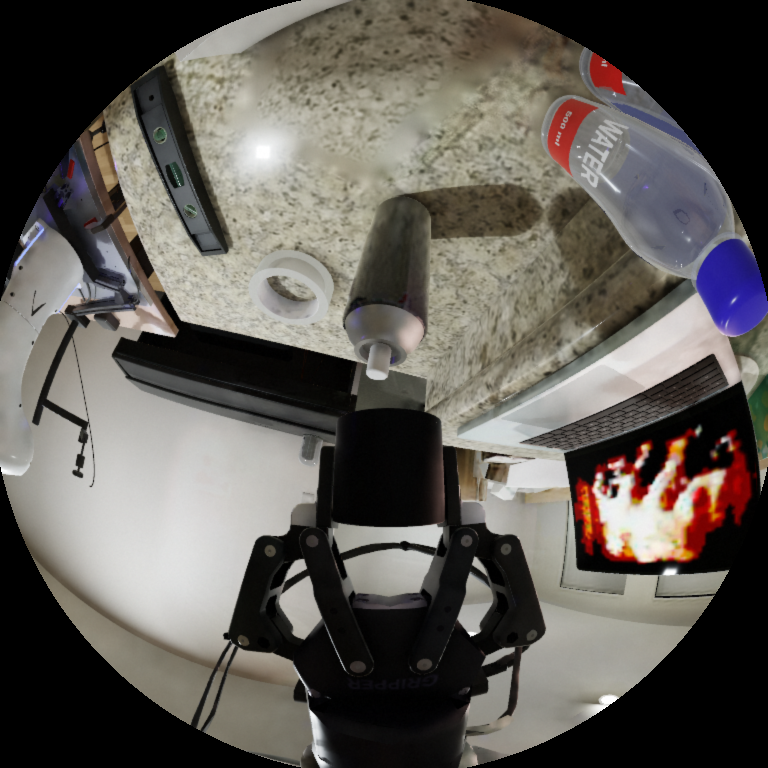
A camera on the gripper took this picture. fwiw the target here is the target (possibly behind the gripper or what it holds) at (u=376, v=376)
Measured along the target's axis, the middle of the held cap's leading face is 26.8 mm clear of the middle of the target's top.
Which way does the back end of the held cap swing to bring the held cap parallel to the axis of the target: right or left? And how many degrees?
Left, 6 degrees
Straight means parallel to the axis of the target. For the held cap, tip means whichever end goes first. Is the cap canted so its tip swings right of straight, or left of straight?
Left
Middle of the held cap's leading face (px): (389, 425)
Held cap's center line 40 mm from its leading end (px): (388, 507)
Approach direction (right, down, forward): [0.13, -0.90, 0.42]
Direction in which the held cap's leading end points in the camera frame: [0.02, -0.91, 0.42]
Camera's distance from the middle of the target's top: 14.5 cm
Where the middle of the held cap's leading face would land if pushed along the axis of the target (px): (395, 376)
